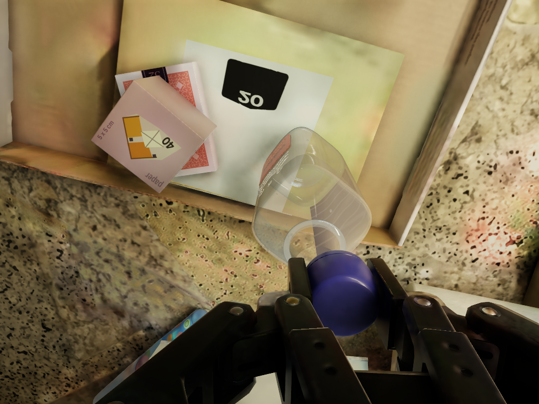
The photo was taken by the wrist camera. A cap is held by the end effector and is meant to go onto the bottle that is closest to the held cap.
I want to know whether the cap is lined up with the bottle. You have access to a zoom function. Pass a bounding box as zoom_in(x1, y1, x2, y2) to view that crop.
zoom_in(280, 220, 410, 350)
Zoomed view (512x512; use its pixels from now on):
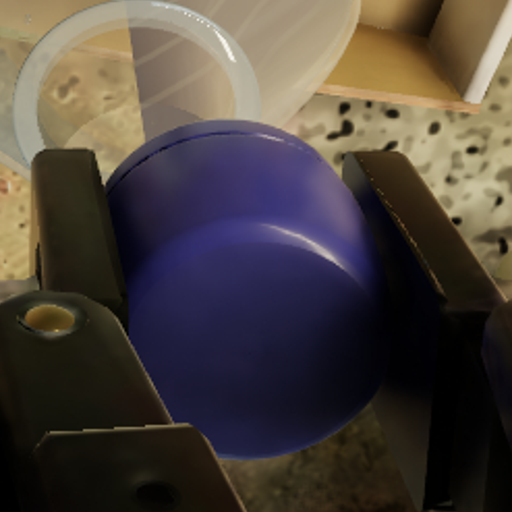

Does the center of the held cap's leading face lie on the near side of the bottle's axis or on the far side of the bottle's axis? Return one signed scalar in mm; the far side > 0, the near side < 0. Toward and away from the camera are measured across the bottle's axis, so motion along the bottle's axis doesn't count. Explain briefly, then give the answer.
Leading end at [219, 230], bottle at [145, 186]
Gap along the axis ≈ 15.0 mm
Pushed straight on, it lands at [204, 160]
Its miss has a component of 17.6 px to the near side
Scale that way ≈ 7.09 px/mm
Offset = 17.6 / 7.09 = 2.5 mm
Answer: -2.5

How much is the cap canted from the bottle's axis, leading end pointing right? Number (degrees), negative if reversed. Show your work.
Leading end at [219, 230]
20 mm back along its center line: [248, 340]
If it were straight, that would be at [243, 344]
The difference has a component of 5.9 px right
At about 10.2 px/mm, that's 5.9 / 10.2 = 0.6 mm
Its rear end leans asin(0.6 / 20) = 2° that way, so its leading end points left
Answer: -2

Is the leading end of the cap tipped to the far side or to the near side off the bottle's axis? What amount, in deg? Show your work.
Leading end at [219, 230]
20 mm back along its center line: [248, 340]
If it were straight, that would be at [243, 344]
The difference has a component of 3.1 px to the near side
At about 8.28 px/mm, that's 3.1 / 8.28 = 0.4 mm
Its rear end leans asin(0.4 / 20) = 1° that way, so its leading end points to the far side
Answer: Far side, 1 degree
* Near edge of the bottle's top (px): [130, 104]
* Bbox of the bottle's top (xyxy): [52, 105, 240, 265]
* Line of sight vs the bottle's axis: 32 degrees
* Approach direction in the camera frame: [0.04, -0.38, 0.93]
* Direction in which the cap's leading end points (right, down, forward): [0.02, -0.35, 0.94]
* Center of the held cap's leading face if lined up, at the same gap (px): [155, 258]
